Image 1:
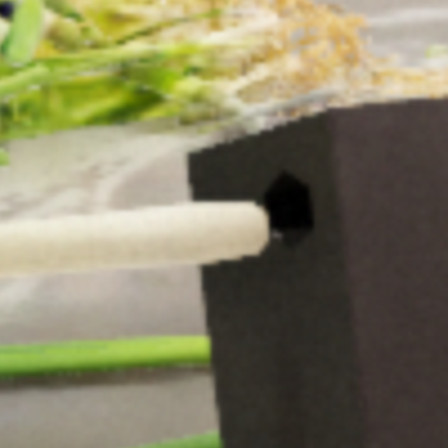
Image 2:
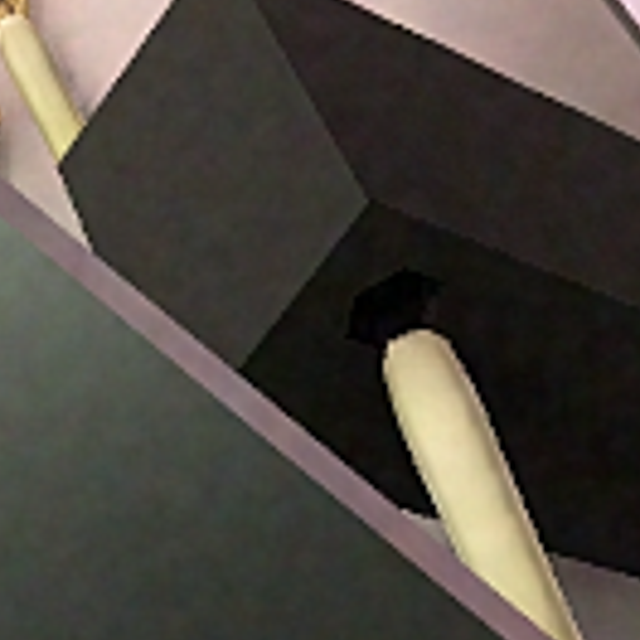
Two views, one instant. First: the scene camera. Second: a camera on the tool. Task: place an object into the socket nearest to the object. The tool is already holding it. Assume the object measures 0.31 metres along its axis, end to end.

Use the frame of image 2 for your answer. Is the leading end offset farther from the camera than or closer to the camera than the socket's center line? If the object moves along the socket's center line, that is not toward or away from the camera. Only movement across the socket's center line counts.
farther
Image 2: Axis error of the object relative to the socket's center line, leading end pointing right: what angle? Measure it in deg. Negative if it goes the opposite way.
4.0
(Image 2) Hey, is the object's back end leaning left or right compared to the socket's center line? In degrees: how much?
4.0° left
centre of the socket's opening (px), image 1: (288, 210)
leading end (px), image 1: (265, 227)
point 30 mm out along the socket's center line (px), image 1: (55, 240)
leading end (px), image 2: (409, 343)
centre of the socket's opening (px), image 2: (394, 310)
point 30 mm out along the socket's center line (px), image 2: (529, 552)
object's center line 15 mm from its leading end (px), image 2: (462, 465)
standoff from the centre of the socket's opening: 2.5 mm
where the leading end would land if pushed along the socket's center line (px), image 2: (399, 325)
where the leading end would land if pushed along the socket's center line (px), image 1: (283, 225)
